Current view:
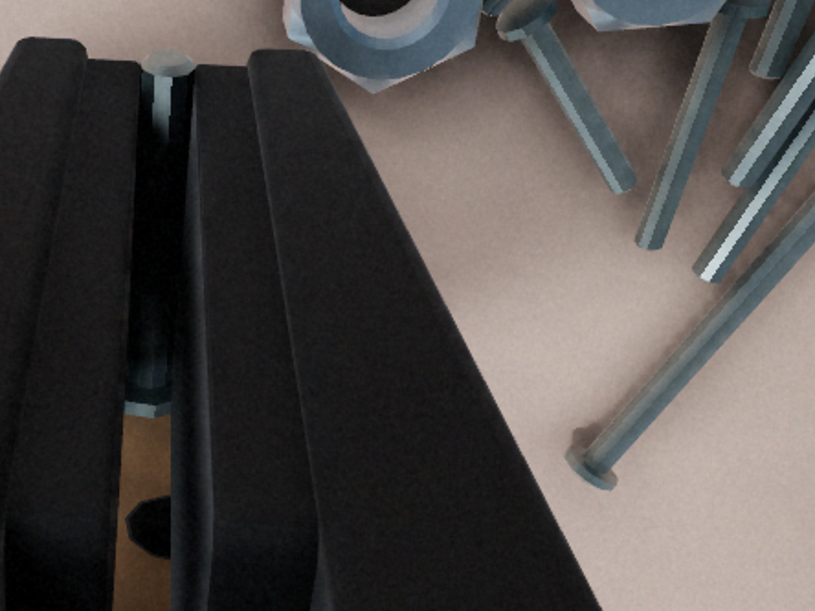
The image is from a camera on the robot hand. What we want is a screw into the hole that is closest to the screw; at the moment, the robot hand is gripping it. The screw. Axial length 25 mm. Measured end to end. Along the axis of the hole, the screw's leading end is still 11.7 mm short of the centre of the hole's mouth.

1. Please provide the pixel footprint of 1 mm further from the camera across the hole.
8.7
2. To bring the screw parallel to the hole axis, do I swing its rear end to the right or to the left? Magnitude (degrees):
Right, 1.4°
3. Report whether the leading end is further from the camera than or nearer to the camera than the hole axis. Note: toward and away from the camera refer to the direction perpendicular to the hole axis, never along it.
Nearer
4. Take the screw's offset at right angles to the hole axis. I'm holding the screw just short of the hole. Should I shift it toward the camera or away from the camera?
I should shift it away from the camera.
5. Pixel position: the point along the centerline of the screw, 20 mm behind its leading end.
(163, 136)
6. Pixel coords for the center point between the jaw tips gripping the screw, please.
(157, 233)
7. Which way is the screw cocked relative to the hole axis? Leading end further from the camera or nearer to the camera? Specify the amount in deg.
Further, 8.0°
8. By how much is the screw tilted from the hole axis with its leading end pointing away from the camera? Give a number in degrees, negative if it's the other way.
8.0
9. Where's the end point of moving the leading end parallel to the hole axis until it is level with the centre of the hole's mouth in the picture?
(133, 537)
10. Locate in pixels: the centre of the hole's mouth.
(176, 527)
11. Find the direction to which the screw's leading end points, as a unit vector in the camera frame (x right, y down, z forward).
[-0.03, 0.77, 0.63]
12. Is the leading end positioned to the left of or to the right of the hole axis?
Left
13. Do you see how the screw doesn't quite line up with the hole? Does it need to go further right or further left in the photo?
It needs to go further right.
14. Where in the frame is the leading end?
(147, 402)
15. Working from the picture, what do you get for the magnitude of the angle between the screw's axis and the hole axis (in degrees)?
8.1°
